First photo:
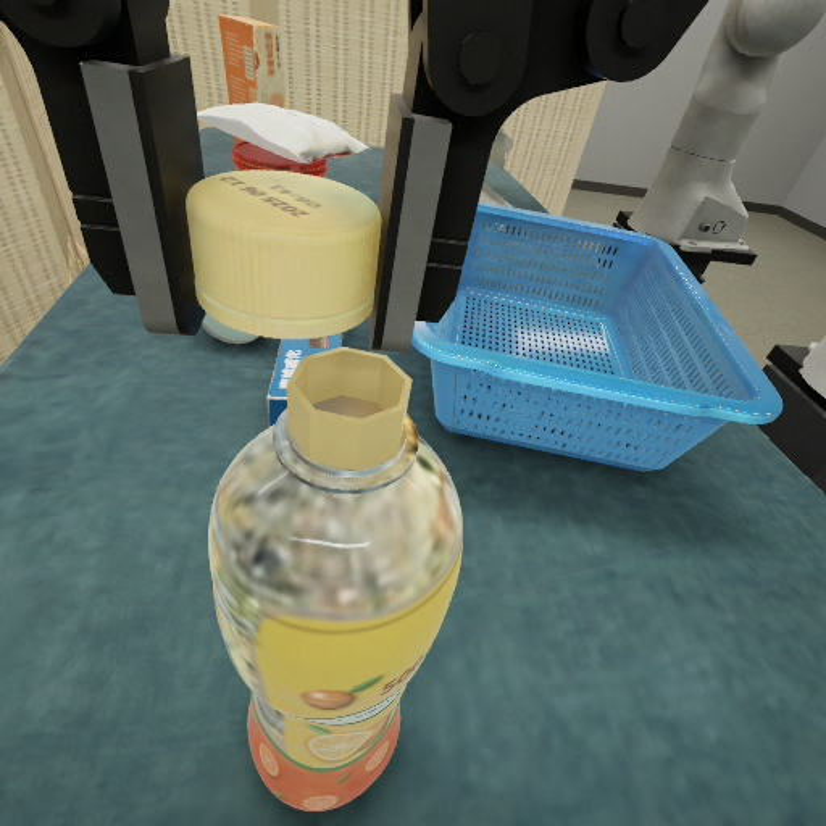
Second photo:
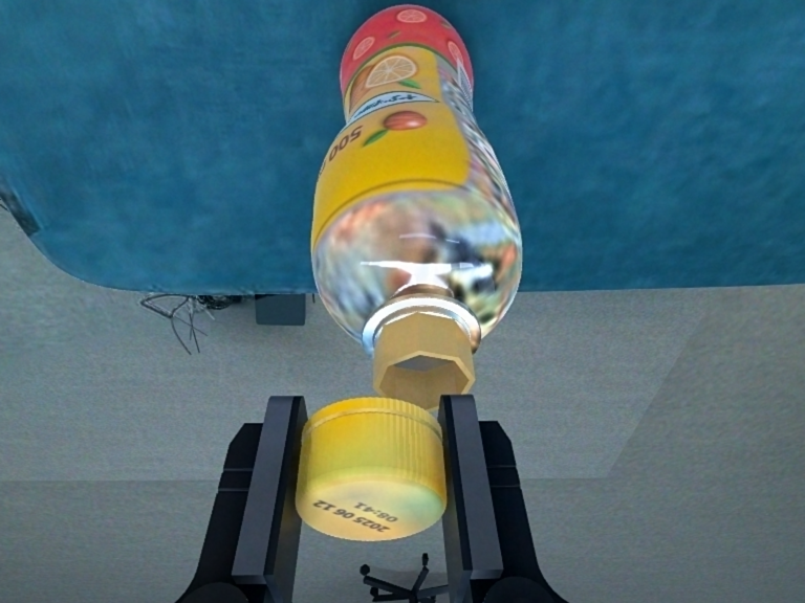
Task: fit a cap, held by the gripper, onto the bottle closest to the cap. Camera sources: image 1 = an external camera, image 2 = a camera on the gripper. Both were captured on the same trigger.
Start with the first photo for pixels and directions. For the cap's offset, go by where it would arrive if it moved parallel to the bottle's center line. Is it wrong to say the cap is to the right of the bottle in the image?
Yes
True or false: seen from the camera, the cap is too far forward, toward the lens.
False
